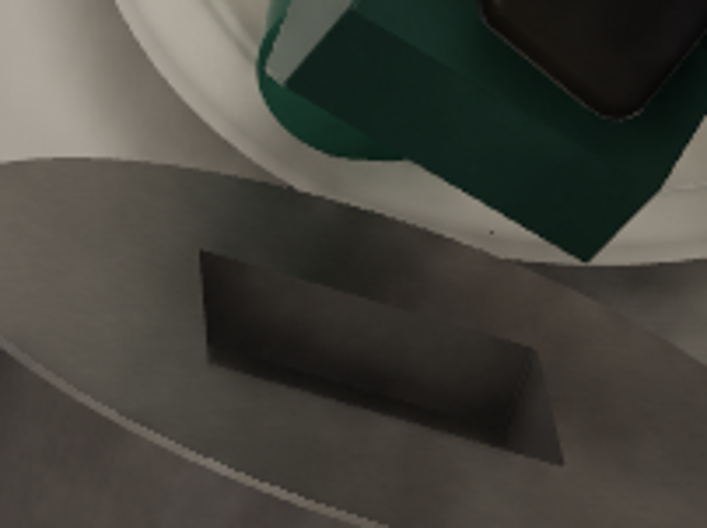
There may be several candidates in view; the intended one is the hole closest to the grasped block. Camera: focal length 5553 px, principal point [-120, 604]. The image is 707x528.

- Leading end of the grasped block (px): [424, 167]
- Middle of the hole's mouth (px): [377, 355]
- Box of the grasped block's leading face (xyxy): [261, 69, 590, 267]
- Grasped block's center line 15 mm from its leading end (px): [493, 52]
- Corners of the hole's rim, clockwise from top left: [198, 249], [536, 348], [566, 468], [208, 363]
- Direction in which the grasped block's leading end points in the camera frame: [-0.51, 0.85, 0.14]
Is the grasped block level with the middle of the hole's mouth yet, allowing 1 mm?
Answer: No
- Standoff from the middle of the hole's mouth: 22.0 mm
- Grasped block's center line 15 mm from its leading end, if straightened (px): [467, 45]
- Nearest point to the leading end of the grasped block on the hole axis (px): [440, 180]
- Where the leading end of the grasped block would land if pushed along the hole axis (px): [361, 341]
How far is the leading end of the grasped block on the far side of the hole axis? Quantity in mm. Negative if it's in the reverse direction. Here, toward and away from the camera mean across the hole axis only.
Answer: 2.9
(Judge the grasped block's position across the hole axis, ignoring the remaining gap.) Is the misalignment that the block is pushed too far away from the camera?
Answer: Yes
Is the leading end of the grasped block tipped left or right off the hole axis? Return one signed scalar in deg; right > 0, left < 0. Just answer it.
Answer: -11
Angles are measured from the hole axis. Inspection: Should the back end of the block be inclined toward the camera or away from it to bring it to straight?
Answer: The back end should be inclined 15° toward the camera.
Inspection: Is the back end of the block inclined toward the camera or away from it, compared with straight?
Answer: The back end is inclined 15° away from the camera.
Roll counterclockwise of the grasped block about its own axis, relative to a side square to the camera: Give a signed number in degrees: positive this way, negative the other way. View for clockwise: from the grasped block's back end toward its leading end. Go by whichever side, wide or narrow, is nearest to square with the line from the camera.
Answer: 12
